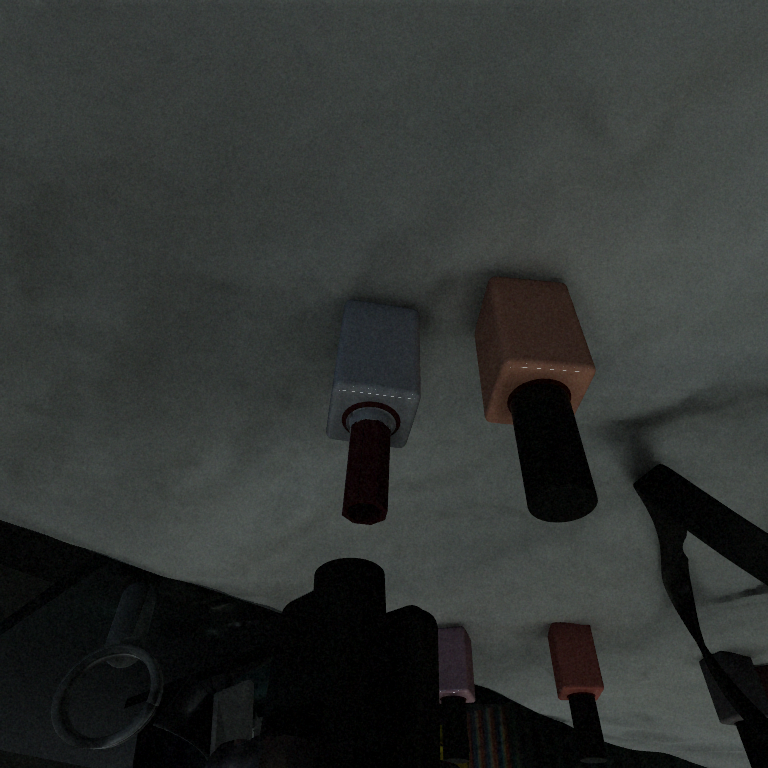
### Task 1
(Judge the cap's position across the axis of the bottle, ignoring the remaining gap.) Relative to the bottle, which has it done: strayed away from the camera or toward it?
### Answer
toward
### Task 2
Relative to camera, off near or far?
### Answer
Near
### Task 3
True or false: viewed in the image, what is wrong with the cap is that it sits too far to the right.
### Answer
False
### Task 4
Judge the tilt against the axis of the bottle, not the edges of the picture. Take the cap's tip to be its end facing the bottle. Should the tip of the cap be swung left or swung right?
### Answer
It should be swung right.
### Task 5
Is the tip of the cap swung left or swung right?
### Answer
It's swung left.
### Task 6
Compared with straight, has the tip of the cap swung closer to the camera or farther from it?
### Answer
farther
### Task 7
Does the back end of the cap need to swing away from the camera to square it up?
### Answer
Yes
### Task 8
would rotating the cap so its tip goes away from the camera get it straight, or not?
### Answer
no
